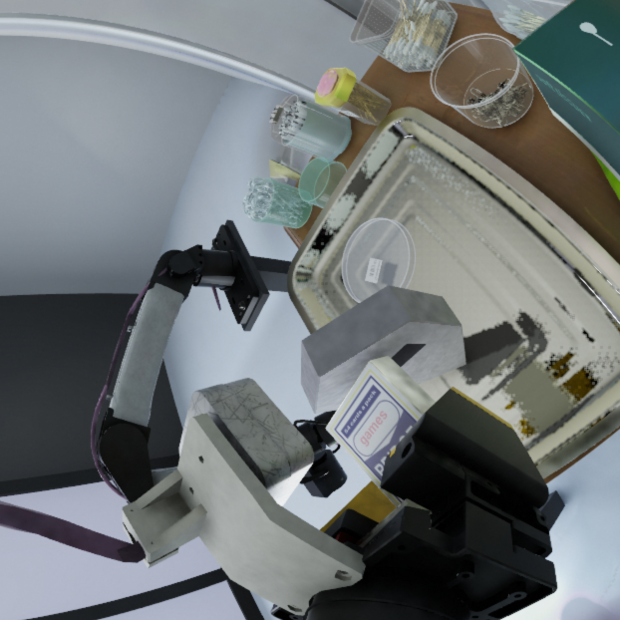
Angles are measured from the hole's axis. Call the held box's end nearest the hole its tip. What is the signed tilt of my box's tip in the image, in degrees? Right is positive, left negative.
-16°

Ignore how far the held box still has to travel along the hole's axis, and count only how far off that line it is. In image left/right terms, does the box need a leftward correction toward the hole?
No

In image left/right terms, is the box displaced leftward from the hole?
Yes

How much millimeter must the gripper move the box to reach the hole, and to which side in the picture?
23.0 mm to the right

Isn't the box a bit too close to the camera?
Yes
